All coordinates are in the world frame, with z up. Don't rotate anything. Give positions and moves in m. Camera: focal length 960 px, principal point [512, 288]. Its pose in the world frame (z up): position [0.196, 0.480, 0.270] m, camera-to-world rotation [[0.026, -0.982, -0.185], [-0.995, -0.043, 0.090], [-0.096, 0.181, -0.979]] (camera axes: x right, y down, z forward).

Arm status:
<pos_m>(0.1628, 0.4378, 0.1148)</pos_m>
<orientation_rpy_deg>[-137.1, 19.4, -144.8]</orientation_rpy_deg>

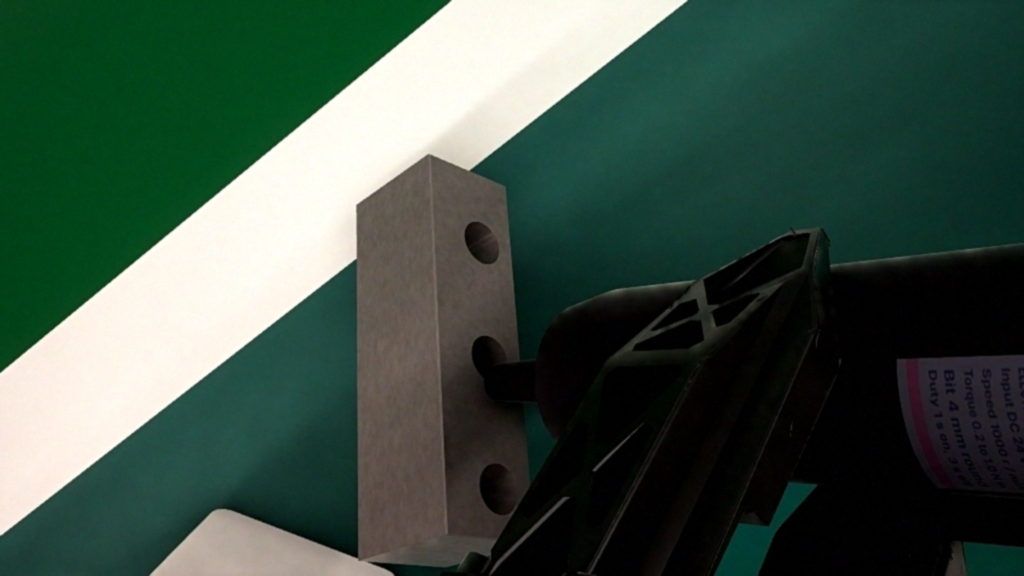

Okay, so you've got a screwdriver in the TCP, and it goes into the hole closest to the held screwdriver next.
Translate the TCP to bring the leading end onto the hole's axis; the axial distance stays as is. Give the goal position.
(0.1676, 0.4390, 0.1119)

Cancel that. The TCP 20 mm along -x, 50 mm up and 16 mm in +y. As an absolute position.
(0.1428, 0.4538, 0.1648)
